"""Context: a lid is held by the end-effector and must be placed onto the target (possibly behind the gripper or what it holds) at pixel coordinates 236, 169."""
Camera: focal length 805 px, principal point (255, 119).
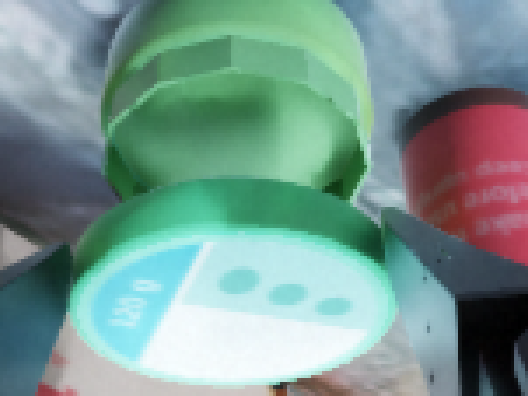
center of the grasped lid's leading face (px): (233, 268)
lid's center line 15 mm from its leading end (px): (234, 317)
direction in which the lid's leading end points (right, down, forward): [-0.02, -0.74, 0.67]
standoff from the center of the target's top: 30.0 mm
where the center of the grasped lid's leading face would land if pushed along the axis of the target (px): (234, 187)
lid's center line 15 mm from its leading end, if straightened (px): (233, 315)
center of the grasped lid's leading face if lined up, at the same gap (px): (235, 251)
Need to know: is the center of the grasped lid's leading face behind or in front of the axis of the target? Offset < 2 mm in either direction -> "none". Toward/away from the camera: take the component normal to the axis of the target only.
behind
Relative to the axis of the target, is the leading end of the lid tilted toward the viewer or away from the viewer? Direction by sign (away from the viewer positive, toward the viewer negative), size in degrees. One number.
-3
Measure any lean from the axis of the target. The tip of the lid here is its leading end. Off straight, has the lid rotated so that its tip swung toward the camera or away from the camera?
Toward the camera
